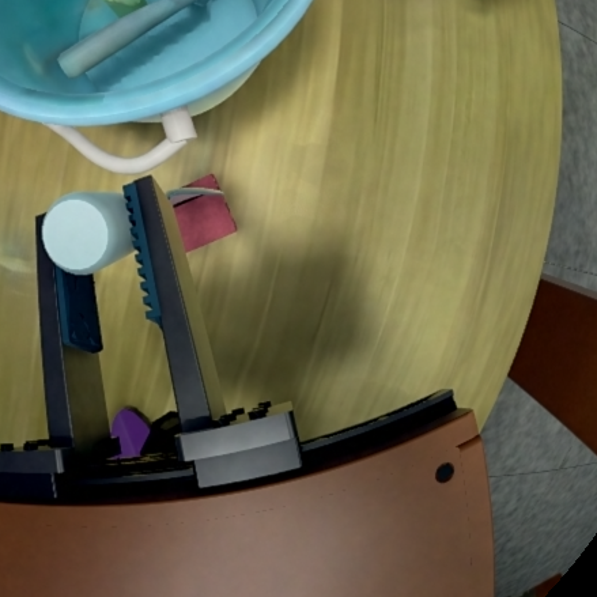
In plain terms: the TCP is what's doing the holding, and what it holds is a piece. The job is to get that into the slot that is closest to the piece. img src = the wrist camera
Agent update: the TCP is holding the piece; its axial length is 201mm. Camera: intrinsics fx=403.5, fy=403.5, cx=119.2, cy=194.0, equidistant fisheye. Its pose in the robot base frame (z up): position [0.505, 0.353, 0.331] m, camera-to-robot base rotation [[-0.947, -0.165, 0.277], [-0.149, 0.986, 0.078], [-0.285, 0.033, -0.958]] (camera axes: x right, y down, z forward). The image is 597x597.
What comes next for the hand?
Tilt the piece's tail end 2° down in the image, pivoting on its leading end. Move the piece 1.6 mm left and 0.7 mm down in the image. Then guide it straight in.
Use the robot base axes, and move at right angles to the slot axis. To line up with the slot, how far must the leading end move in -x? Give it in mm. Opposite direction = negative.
-1.5
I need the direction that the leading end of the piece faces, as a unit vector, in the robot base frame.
[0.00, 0.04, -1.00]
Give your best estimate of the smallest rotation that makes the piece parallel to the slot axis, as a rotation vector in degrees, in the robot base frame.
[-2, 0, 0]
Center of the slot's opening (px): (176,202)
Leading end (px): (177,201)
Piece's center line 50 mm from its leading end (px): (165,203)
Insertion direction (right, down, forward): [0.29, -0.03, 0.96]
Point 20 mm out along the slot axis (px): (172,203)
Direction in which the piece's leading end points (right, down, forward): [0.28, 0.00, 0.96]
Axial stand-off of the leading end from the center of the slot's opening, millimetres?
Unclear when looking along the axis: about 0 to 16 mm. A look from the side would settle it.
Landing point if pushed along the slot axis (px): (178,201)
